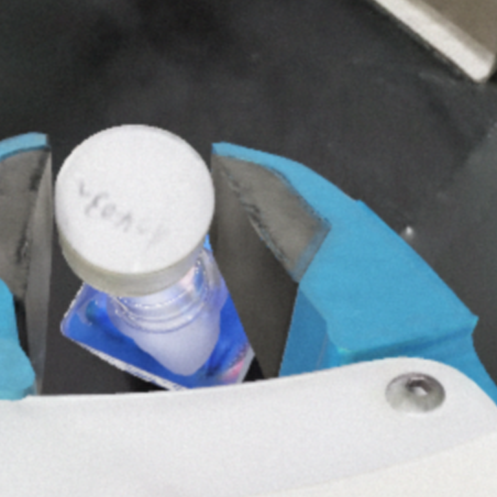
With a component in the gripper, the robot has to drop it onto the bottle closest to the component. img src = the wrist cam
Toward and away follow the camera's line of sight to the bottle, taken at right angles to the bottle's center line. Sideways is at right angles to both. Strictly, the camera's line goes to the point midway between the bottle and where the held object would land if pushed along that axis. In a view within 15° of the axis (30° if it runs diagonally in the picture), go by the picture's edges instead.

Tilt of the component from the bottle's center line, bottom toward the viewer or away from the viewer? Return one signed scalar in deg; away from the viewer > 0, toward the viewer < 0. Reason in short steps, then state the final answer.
Bottom at (132, 225)
20 mm back along its center line: (133, 200)
If it were straight, that would be at (118, 197)
The difference has a component of 9.6 px toward the viewer
At about 3.67 px/mm, that's 9.6 / 3.67 = 2.6 mm
Its back end leans asin(2.6 / 20) = 7° that way, so its bottom points away from the viewer
Answer: 7

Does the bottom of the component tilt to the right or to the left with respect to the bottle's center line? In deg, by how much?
left, 9°

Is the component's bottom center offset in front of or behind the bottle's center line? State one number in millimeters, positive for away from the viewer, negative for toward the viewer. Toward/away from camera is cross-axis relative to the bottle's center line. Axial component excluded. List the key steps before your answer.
Bottom at (132, 225), bottle at (149, 260)
Gap along the axis ≈ 33.4 mm
Pushed straight on, it lands at (149, 260)
Its miss has a component of 0.1 px away from the viewer
Scale that way ≈ 2.84 px/mm
Offset = 0.1 / 2.84 = 0.0 mm
Answer: 0.0
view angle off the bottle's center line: 19°
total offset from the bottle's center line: 0.1 mm
